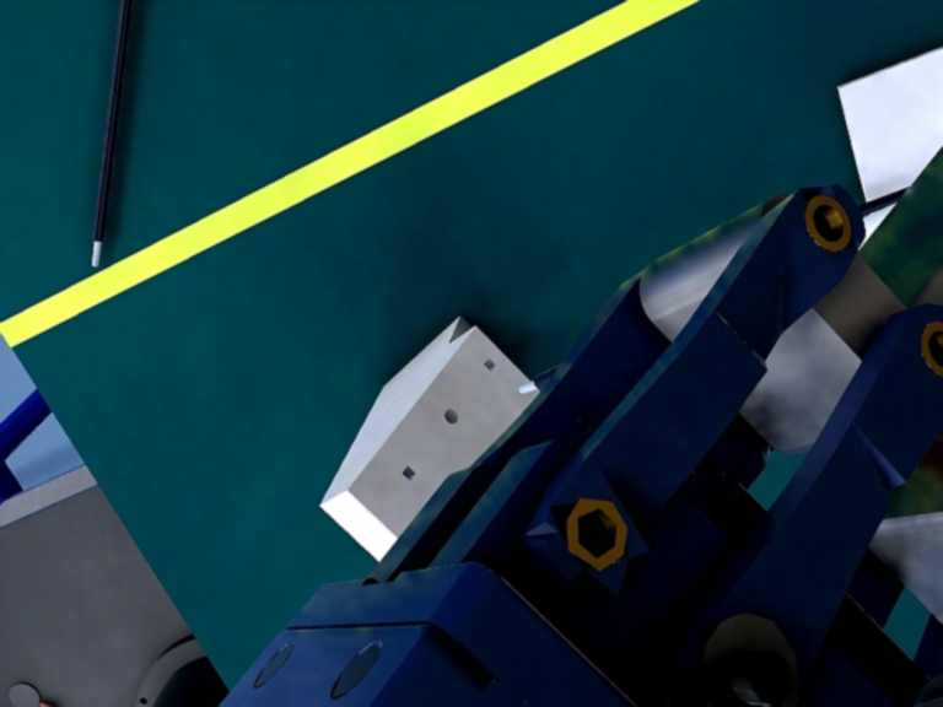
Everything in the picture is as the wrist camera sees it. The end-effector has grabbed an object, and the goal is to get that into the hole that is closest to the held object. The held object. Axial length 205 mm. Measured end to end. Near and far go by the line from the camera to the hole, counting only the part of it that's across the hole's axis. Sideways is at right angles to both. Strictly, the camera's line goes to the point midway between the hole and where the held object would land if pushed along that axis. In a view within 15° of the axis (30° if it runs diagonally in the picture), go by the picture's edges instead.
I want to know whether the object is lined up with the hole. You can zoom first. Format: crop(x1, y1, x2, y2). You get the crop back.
crop(400, 350, 570, 520)
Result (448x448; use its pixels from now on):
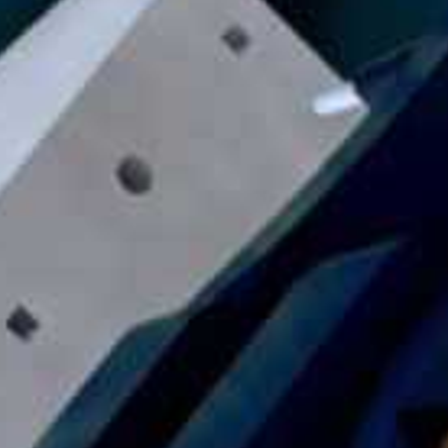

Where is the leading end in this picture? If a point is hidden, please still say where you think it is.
(323, 105)

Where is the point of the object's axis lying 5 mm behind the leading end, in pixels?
(346, 95)

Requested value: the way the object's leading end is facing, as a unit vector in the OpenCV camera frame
[-0.43, 0.23, 0.87]

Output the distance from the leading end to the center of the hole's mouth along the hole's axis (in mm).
42.0 mm

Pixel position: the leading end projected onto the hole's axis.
(341, 53)

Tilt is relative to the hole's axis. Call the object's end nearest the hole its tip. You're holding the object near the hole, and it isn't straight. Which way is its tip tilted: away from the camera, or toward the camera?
away

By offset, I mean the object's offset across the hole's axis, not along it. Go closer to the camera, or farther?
Farther.

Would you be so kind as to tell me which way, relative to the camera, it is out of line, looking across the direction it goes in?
Toward the camera

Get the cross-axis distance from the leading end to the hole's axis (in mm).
7.0 mm
